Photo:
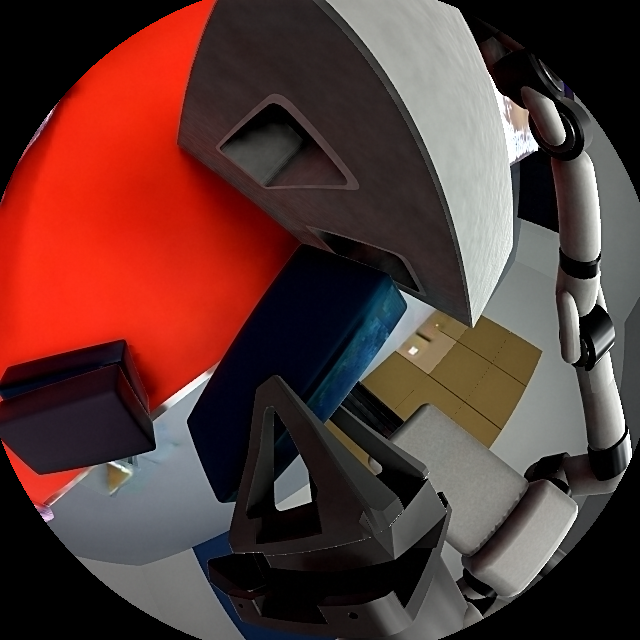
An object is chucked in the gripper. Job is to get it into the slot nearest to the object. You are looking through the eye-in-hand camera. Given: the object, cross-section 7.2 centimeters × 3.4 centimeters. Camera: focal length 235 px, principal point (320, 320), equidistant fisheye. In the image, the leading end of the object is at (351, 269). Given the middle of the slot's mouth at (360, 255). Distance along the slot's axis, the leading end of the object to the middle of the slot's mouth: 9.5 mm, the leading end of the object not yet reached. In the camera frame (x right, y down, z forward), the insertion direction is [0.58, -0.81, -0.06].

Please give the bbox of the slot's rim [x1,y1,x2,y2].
[308, 227, 421, 293]
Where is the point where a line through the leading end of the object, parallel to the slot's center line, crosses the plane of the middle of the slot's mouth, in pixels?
(361, 256)
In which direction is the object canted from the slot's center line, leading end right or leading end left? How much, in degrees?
0°
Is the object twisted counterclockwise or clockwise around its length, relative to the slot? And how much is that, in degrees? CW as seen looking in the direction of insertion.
Clockwise, 1°
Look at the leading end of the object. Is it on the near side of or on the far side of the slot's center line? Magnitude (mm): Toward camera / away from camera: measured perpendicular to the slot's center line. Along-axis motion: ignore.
Unclear from this view: somewhere between 2.0 mm to the near side and 8.0 mm to the far side. A closer look or another angle would help.
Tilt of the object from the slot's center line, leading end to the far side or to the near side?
Far side
